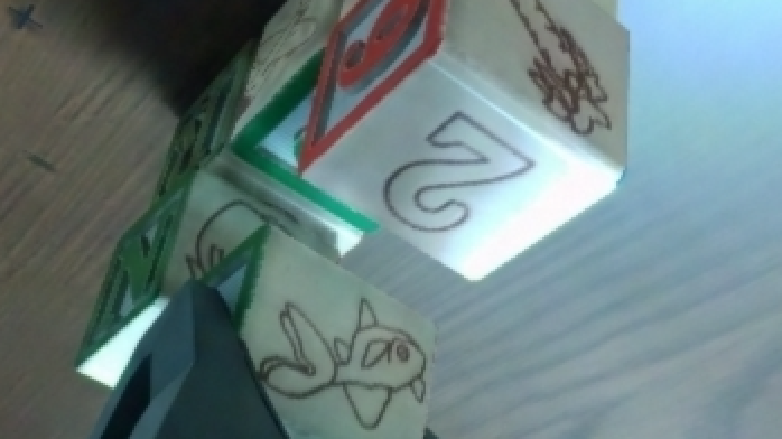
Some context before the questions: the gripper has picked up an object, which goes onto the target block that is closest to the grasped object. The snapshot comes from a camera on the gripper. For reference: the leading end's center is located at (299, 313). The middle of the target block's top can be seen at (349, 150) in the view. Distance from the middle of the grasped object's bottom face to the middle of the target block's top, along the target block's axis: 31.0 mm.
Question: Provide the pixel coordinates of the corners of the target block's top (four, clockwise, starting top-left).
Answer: (325, 42), (483, 150), (369, 239), (221, 150)
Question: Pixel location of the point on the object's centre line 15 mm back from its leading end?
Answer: (280, 397)
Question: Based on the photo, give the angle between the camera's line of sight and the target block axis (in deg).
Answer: 46 degrees
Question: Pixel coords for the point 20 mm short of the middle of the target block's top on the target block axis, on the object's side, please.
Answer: (329, 244)
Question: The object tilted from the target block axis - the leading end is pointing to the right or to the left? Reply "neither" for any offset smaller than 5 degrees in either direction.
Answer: neither
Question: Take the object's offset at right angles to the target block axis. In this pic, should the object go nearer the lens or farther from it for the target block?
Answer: Nearer
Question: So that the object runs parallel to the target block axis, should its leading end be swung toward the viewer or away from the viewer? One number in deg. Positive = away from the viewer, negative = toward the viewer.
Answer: 0
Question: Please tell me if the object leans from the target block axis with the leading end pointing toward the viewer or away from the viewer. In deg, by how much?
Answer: 0 degrees
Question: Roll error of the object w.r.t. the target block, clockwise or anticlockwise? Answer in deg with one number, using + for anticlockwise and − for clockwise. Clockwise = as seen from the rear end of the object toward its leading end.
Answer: -1
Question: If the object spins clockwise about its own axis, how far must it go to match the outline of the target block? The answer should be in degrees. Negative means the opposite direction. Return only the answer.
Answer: -1
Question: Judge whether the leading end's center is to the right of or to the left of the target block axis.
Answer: Left
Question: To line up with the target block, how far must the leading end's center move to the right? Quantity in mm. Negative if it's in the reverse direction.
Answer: 2.1
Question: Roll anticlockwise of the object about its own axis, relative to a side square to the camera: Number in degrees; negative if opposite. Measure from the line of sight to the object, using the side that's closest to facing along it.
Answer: -27
